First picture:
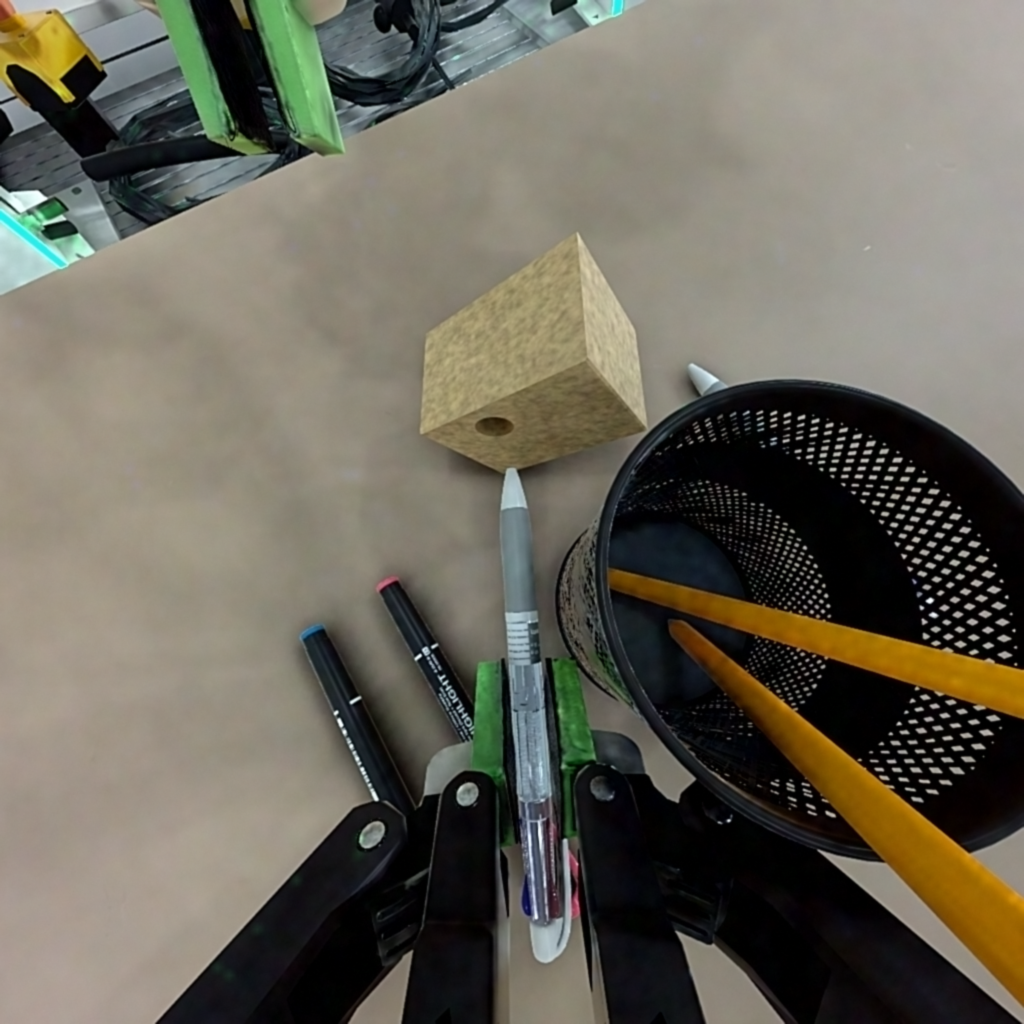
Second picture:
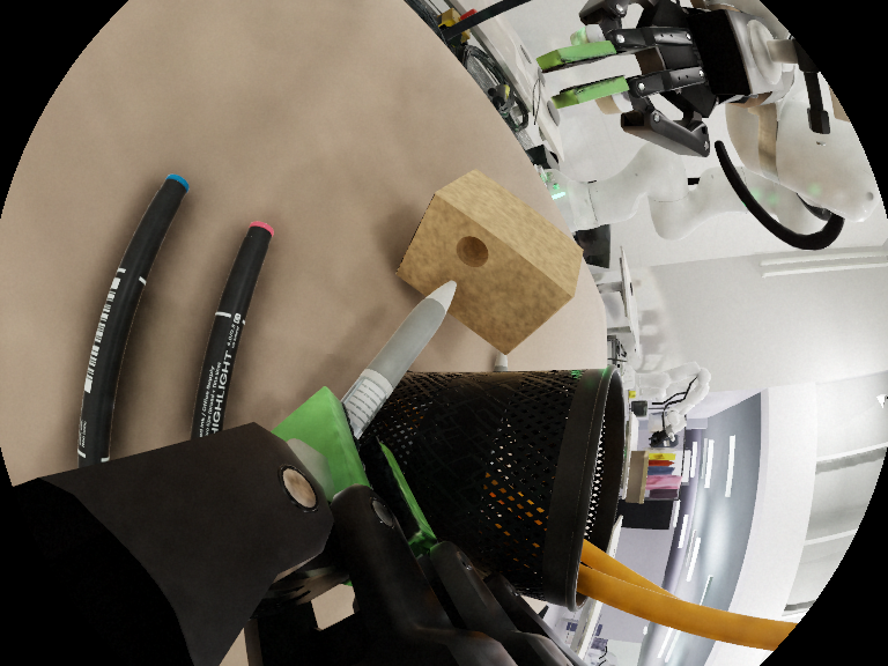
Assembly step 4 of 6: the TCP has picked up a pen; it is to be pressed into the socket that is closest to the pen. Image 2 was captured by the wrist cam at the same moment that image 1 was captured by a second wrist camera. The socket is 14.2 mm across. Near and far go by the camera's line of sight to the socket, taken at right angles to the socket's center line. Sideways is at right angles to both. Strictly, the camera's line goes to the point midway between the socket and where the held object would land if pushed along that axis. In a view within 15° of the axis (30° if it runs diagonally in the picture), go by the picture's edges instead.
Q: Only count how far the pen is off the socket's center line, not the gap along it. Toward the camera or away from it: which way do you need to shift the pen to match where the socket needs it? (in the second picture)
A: Toward

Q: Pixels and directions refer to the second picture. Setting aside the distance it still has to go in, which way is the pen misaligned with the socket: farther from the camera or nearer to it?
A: Farther

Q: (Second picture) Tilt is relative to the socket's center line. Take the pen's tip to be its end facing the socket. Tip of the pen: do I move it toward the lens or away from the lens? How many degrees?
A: Away from the lens, 5°

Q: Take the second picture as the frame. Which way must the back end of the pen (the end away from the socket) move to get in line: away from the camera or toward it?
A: Toward it

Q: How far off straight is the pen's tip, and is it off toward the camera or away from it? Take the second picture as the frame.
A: 5°, toward the camera
